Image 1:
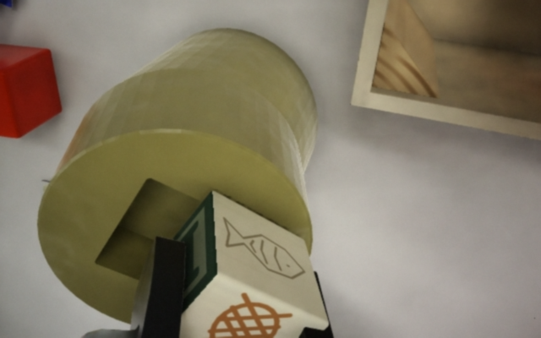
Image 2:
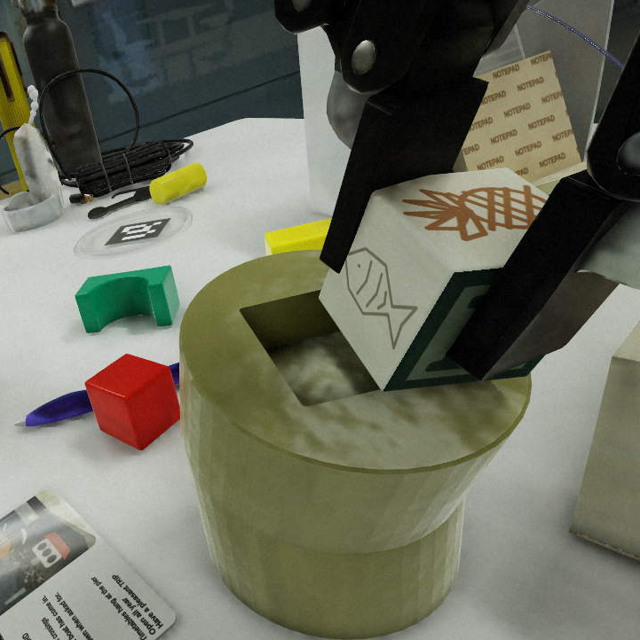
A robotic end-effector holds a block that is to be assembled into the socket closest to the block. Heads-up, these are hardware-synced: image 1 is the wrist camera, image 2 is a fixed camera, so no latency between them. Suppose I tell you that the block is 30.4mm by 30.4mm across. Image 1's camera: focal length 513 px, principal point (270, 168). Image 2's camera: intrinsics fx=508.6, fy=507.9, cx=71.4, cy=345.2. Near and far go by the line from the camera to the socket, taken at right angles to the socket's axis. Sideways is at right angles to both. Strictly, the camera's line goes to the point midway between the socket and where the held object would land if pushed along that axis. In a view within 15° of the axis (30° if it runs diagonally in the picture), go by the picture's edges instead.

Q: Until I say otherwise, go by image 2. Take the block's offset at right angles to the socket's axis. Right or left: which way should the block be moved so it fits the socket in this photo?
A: left

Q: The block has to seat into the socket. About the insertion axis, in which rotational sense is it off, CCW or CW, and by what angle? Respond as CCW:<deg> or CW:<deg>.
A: CW:5

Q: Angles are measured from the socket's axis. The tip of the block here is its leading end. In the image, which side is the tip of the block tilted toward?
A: Left

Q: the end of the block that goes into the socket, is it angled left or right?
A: left

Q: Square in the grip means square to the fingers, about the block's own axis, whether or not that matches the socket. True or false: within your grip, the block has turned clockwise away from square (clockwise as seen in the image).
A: True

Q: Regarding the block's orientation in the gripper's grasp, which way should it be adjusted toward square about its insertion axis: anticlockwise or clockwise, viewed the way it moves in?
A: Anticlockwise
